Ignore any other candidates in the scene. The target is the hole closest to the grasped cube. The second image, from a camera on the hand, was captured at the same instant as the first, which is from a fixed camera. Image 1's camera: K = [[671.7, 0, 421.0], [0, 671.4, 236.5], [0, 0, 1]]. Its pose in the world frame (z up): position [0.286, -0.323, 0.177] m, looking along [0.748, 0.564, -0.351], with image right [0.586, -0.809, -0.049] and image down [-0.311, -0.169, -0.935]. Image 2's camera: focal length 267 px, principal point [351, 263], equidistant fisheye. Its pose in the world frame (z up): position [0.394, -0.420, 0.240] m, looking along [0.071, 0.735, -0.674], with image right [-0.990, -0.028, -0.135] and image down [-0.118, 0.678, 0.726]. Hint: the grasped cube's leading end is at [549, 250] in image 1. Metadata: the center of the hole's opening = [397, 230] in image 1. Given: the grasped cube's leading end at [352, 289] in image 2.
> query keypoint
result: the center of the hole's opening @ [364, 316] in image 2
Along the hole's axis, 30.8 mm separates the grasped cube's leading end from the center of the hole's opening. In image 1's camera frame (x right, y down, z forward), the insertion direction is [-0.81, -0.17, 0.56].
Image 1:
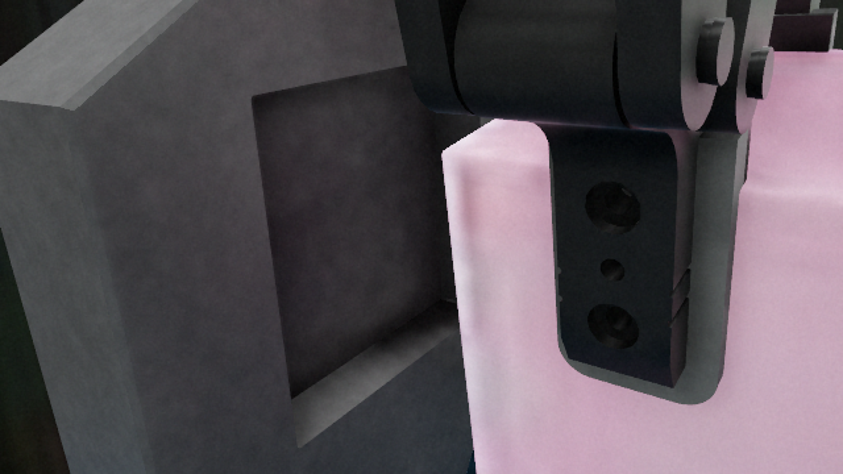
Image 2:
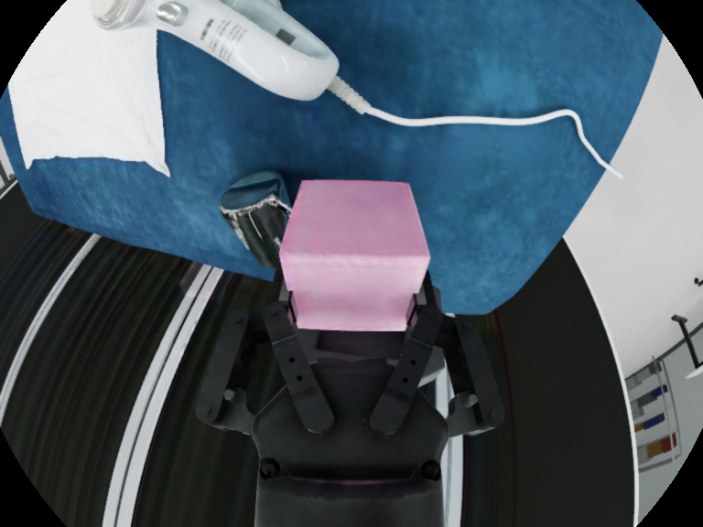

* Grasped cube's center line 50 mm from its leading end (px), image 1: [826, 307]
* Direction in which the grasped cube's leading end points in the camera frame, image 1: [-0.81, -0.18, 0.56]
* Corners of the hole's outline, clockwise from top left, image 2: [329, 278], [408, 288], [406, 361], [312, 348]
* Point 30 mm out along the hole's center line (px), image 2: [367, 294]
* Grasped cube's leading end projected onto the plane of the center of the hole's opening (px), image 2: [351, 312]
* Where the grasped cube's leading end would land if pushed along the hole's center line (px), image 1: [428, 226]
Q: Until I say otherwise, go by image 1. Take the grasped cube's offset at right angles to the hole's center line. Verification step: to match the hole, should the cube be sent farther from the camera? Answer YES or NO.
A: NO
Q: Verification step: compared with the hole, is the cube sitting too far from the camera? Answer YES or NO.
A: YES
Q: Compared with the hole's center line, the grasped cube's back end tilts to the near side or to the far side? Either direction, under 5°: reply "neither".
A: neither
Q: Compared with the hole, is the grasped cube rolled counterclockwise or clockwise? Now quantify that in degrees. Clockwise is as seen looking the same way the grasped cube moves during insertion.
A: Counterclockwise, 7°
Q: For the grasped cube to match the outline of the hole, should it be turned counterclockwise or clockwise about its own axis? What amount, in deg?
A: Clockwise, 7°
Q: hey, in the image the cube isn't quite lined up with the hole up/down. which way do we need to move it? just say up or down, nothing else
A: down
